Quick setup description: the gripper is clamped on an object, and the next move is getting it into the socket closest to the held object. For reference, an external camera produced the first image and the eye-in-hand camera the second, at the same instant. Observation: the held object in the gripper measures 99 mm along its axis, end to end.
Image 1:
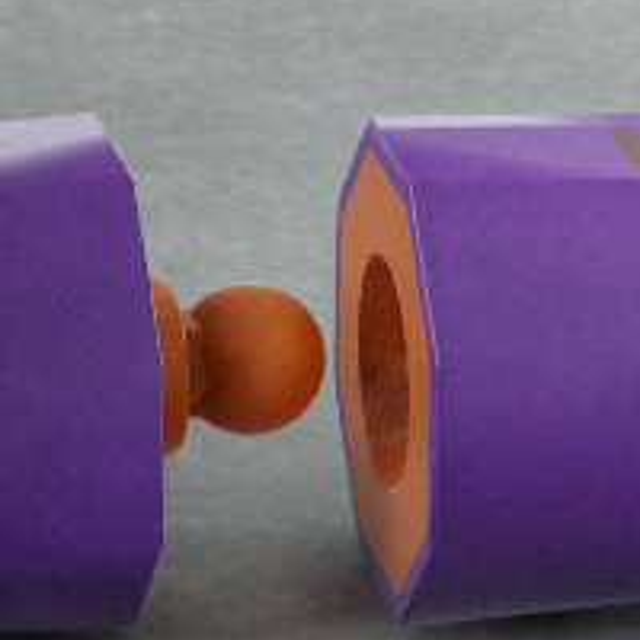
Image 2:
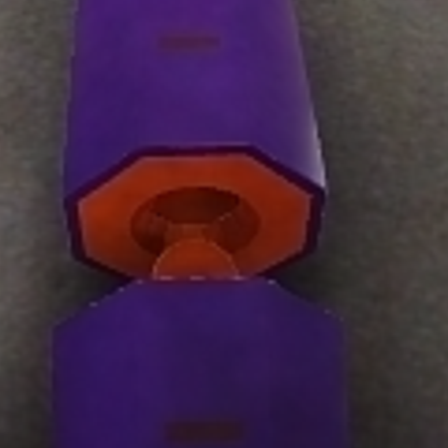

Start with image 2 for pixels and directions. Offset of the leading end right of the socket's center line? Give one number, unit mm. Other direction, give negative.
-0.4
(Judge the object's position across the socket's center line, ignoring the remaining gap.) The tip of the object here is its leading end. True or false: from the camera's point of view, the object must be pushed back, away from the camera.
True
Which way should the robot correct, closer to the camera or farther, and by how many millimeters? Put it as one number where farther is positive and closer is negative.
+1.6 mm
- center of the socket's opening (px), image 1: [385, 371]
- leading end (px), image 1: [324, 353]
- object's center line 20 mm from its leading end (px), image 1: [48, 374]
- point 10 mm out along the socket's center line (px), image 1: [248, 381]
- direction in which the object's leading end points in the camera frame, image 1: [0.96, -0.08, 0.28]
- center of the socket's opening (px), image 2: [194, 225]
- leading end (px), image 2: [193, 246]
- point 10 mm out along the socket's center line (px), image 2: [197, 289]
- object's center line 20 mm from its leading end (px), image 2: [198, 385]
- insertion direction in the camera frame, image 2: [-0.02, -0.91, 0.41]
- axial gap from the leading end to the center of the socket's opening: 4.4 mm
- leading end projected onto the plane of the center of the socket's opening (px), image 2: [191, 218]
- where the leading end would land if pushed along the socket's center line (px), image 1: [384, 349]
